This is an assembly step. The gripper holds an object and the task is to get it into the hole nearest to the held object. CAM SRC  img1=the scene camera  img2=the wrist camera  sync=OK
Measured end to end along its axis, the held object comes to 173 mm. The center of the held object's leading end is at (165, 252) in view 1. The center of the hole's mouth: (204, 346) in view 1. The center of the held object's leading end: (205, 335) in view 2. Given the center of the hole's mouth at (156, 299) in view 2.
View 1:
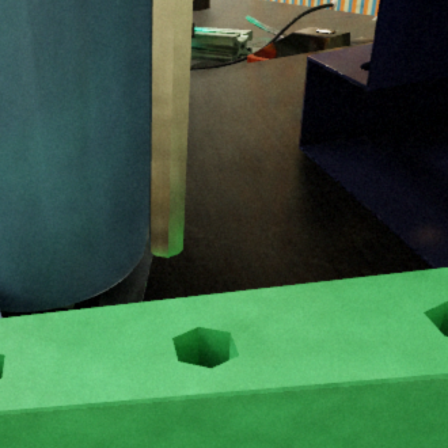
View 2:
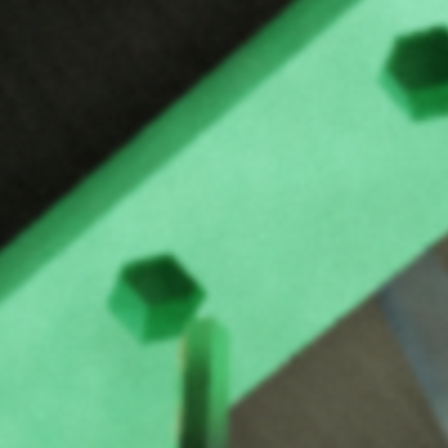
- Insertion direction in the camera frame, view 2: [0.06, -0.35, 0.93]
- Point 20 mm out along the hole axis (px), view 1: (204, 216)
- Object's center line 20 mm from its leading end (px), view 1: (170, 90)
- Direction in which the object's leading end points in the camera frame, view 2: [0.09, -0.42, 0.90]
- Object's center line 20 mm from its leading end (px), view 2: (192, 426)
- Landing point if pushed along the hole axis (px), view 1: (169, 338)
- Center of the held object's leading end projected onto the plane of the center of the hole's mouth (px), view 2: (209, 289)
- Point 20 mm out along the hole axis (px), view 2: (146, 365)

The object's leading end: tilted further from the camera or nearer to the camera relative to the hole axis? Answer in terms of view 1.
Nearer

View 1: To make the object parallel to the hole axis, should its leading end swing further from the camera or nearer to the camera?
Further
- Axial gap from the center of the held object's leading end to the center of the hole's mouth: 14.3 mm

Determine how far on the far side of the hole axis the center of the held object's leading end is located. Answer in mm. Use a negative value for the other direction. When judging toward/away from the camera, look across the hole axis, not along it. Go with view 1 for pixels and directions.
1.8

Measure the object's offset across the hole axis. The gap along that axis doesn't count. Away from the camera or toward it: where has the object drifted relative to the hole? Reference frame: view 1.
Away from it

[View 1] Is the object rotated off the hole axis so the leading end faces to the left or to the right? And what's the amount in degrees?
Left, 4°

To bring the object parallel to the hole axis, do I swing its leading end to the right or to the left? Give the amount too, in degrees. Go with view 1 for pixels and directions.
Right, 4°
